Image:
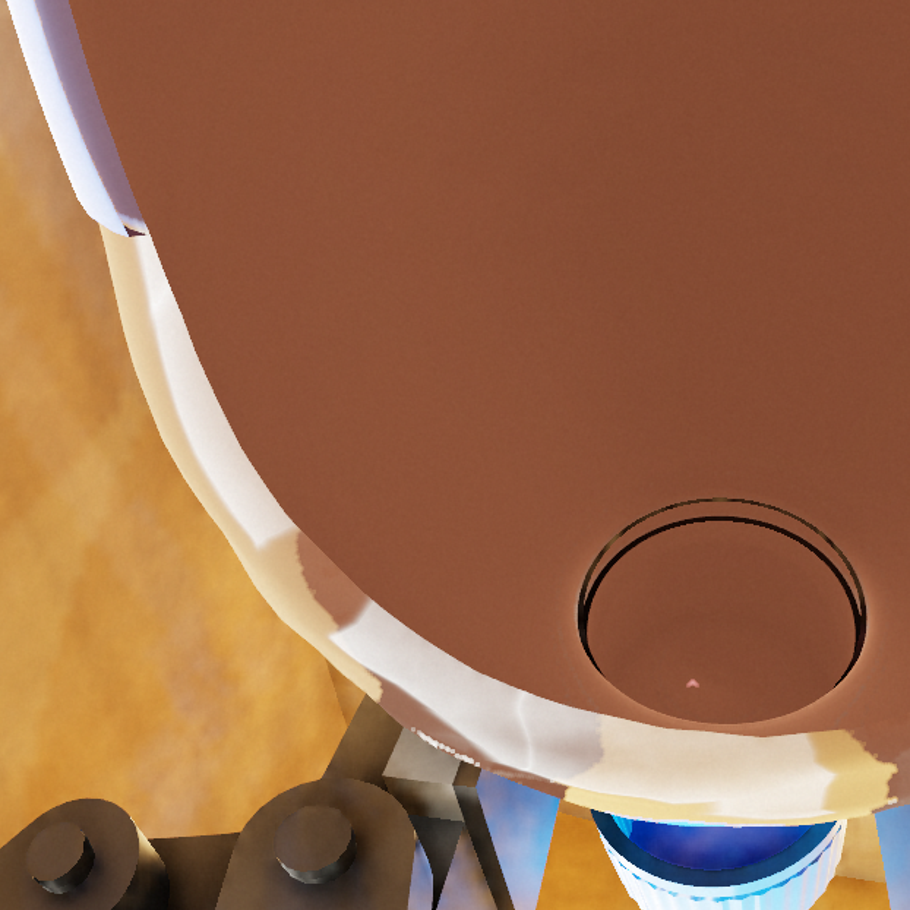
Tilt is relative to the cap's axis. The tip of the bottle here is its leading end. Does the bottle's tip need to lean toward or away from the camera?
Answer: It needs to lean toward the camera.
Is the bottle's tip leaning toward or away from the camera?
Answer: It's leaning away from the camera.
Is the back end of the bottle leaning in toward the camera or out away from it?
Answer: toward
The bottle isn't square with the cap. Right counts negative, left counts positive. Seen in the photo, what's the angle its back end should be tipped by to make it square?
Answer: 5°
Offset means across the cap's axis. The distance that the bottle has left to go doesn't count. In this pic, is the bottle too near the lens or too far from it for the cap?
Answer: Too far
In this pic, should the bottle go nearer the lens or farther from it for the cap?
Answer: Nearer
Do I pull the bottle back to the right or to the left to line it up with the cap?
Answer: left
